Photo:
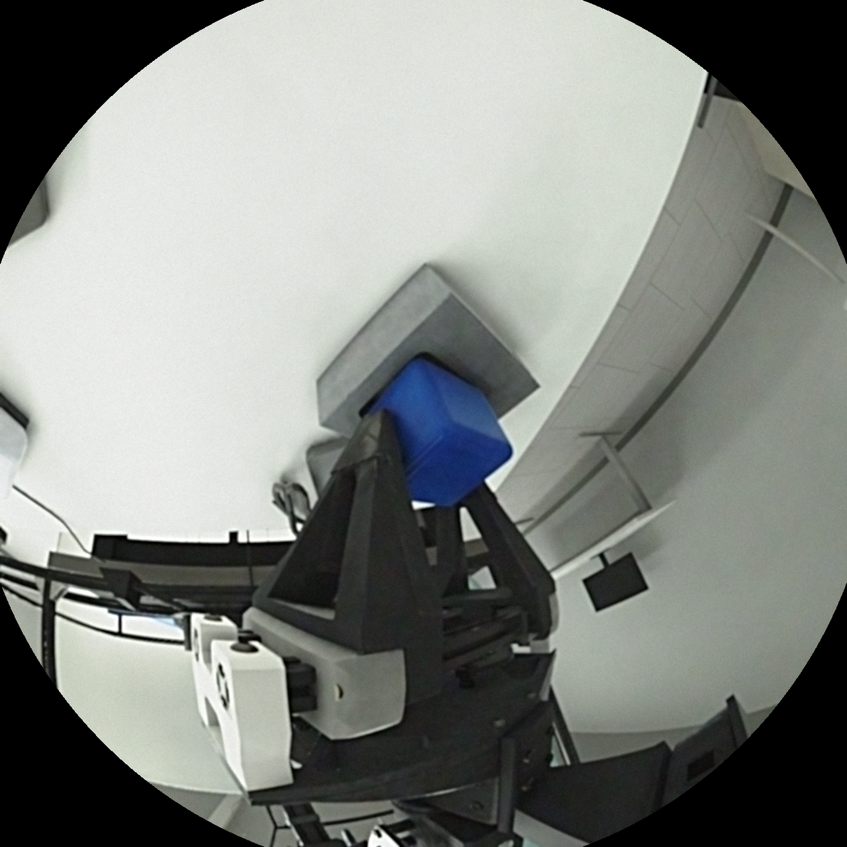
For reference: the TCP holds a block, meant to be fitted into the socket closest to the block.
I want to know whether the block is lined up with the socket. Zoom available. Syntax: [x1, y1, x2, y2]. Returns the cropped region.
[290, 290, 500, 500]
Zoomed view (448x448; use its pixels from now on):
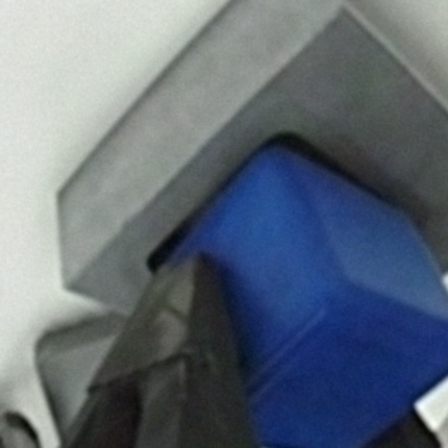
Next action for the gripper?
Turn the block 6.5° clockwise, as seen from its tail end. Then slide it straight in.
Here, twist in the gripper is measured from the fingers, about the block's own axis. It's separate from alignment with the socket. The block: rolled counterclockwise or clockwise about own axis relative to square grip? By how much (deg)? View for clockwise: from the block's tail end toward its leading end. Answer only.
6.0° counterclockwise
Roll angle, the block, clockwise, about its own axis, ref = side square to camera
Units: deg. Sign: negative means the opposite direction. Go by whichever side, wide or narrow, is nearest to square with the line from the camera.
-35.2
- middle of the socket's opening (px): (278, 240)
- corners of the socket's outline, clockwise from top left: (137, 266), (283, 123), (408, 217), (275, 326)
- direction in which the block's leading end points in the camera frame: [-0.27, -0.73, 0.63]
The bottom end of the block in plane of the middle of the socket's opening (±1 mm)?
yes
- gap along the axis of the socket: 0.7 mm
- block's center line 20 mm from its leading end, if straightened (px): (308, 317)
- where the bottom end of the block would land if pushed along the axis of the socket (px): (278, 239)
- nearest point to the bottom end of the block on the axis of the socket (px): (279, 242)
